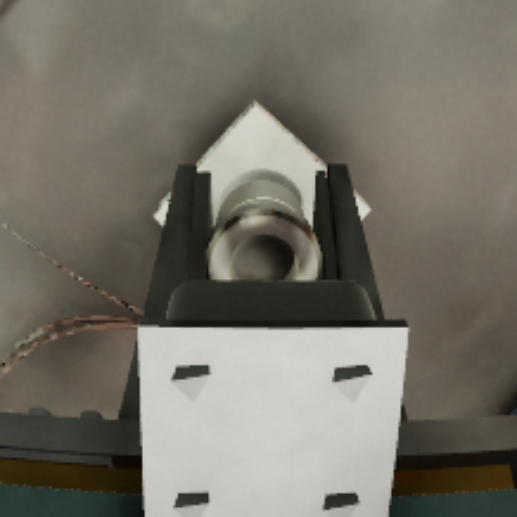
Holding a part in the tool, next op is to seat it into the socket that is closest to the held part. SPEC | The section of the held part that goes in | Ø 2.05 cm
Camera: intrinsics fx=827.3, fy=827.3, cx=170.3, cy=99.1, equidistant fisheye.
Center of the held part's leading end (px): (260, 223)
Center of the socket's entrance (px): (261, 211)
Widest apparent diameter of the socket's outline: 86 px
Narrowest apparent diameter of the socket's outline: 83 px
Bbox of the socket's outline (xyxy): [218, 169, 304, 253]
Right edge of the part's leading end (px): (304, 223)
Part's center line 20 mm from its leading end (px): (262, 240)
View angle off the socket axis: 12°
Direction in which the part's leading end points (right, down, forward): [0.09, -0.03, 1.00]
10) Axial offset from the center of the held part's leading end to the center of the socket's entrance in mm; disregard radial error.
Hard to tell from nearly end-on: roughly 24 to 48 mm. A look from the side would help.
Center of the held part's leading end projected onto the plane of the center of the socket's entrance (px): (259, 199)
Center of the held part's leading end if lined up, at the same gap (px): (263, 237)
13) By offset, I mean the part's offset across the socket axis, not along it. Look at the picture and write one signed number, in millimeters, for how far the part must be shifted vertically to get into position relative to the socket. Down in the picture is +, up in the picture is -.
+3 mm
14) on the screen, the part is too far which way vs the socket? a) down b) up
b
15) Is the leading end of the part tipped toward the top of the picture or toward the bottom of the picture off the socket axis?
Down
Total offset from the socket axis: 3 mm
